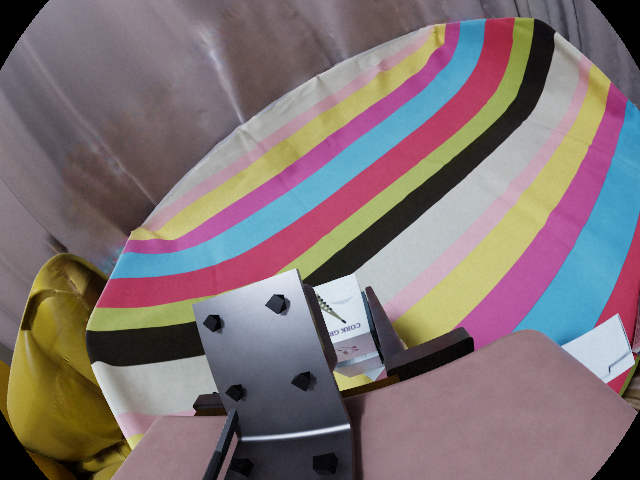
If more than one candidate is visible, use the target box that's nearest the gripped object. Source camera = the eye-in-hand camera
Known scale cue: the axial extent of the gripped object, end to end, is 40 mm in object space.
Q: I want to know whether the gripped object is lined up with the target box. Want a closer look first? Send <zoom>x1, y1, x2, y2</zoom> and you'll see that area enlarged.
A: <zoom>290, 290, 410, 410</zoom>
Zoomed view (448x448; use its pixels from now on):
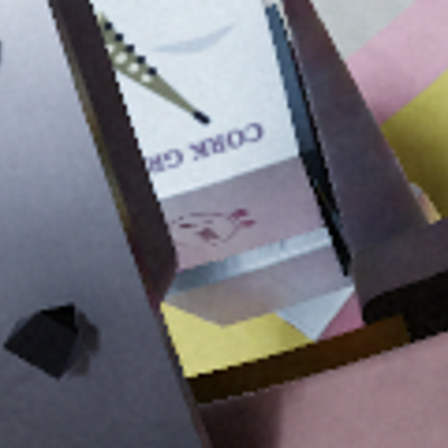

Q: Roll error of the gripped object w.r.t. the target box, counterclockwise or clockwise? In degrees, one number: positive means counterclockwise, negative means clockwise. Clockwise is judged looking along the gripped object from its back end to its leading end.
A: 1

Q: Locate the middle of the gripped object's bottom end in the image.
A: [214, 159]

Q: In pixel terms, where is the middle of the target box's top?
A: [226, 164]

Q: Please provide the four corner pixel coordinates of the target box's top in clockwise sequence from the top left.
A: [119, 101], [293, 31], [353, 235], [151, 301]

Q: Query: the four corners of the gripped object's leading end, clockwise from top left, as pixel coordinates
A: [100, 101], [286, 39], [343, 221], [134, 283]

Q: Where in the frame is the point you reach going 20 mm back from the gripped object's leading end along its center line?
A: [185, 121]

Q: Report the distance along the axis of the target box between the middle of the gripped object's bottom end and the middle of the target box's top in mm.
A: 5.2 mm

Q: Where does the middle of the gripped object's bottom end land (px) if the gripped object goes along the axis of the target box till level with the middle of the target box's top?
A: [224, 168]
